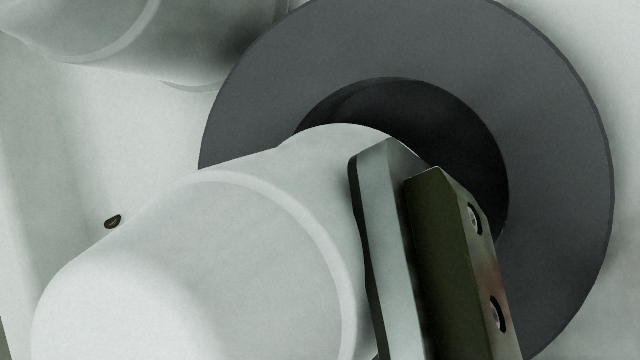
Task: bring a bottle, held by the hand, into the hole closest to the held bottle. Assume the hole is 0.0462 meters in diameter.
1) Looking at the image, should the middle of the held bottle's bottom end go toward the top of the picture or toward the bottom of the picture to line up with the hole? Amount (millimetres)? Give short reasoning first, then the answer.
Leading end at (346, 233), hole at (388, 194)
Gap along the axis ≈ 5.0 mm
Pushed straight in, it lands at (352, 229)
Its miss has a component of 36.6 px toward the bottom of the picture
Scale that way ≈ 4.96 px/mm
Offset = 36.6 / 4.96 = 7.4 mm
=> 7.4 mm up

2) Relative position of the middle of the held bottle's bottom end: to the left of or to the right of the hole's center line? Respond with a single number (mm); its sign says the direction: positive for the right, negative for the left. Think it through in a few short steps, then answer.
Leading end at (346, 233), hole at (388, 194)
Gap along the axis ≈ 5.0 mm
Pushed straight in, it lands at (352, 229)
Its miss has a component of 35.2 px to the left
Scale that way ≈ 4.9 px/mm
Offset = 35.2 / 4.9 = 7.2 mm
=> -7.2

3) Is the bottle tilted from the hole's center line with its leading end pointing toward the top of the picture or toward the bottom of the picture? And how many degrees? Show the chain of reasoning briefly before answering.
Leading end at (346, 233)
50 mm back along its center line: (206, 318)
If it were straight, that would be at (252, 294)
The difference has a component of 29.2 px toward the bottom of the picture
At about 7.42 px/mm, that's 29.2 / 7.42 = 3.9 mm
Its rear end leans asin(3.9 / 50) = 4° that way, so its leading end points toward the top of the picture
=> 4° up

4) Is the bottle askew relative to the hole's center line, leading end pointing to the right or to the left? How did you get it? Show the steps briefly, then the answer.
Leading end at (346, 233)
50 mm back along its center line: (206, 318)
If it were straight, that would be at (252, 294)
The difference has a component of 48.7 px to the left
At about 7.03 px/mm, that's 48.7 / 7.03 = 6.9 mm
Its rear end leans asin(6.9 / 50) = 8° that way, so its leading end points to the right
=> right

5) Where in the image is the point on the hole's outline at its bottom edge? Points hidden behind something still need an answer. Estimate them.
(387, 308)

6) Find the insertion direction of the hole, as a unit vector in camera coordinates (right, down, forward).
[0.28, -0.09, 0.96]

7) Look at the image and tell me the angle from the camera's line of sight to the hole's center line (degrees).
13

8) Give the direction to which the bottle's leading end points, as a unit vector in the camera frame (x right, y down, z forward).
[0.41, -0.16, 0.90]

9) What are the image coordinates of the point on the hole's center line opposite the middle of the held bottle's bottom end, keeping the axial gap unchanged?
(383, 197)
